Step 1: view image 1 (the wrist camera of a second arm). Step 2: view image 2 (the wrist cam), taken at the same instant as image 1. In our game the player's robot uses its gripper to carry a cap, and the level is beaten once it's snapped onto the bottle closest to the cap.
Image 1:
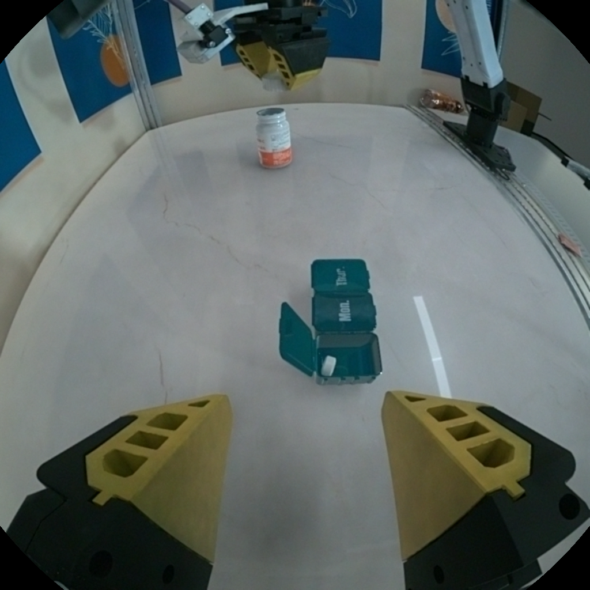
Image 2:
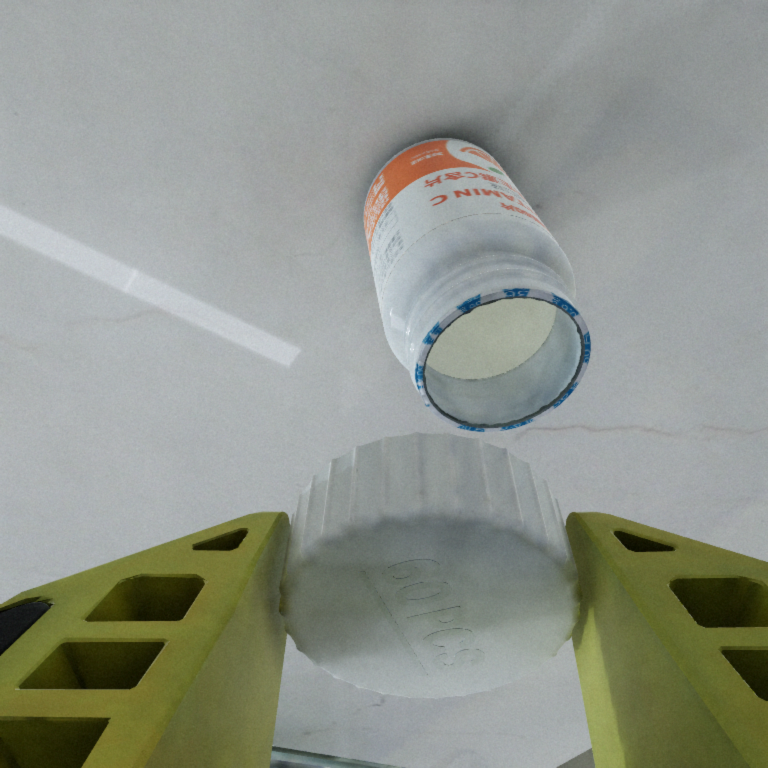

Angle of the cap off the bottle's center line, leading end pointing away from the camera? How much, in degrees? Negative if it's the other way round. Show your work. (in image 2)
Leading end at [425, 535]
10 mm back along its center line: [427, 588]
If it were straight, that would be at [436, 591]
The difference has a component of 4.6 px toward the camera
At about 3.97 px/mm, that's 4.6 / 3.97 = 1.2 mm
Its tail end leans asin(1.2 / 10) = 7° that way, so its leading end points away from the camera
Answer: 7
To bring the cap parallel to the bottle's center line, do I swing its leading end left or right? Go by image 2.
Left
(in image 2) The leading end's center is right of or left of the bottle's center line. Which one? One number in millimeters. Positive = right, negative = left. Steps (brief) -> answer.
Leading end at [425, 535], bottle at [504, 367]
Gap along the axis ≈ 35.1 mm
Pushed straight on, it lands at [397, 393]
Its miss has a component of 109.6 px left
Scale that way ≈ 5.03 px/mm
Offset = 109.6 / 5.03 = 21.8 mm
Answer: -21.8
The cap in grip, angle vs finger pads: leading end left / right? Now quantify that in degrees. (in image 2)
Left, 1 degree
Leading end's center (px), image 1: [281, 86]
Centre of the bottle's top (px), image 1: [270, 111]
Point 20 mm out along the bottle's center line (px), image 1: [268, 96]
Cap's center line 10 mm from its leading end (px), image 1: [280, 78]
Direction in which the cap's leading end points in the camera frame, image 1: [0.03, 0.43, 0.90]
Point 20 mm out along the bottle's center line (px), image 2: [533, 437]
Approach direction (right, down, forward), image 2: [-0.11, -0.62, 0.77]
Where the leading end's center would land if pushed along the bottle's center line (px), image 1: [283, 112]
